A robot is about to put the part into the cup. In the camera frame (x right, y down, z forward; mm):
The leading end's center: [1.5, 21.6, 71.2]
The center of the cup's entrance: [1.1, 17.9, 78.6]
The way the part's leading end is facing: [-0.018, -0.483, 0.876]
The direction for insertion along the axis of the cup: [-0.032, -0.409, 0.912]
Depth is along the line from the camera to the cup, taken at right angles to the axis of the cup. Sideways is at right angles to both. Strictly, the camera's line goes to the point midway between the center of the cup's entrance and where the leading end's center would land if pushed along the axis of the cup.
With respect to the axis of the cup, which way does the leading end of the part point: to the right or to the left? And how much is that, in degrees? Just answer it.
Right, 1°
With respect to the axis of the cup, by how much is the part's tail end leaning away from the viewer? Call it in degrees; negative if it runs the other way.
5
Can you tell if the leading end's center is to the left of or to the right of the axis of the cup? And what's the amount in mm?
0.0 mm
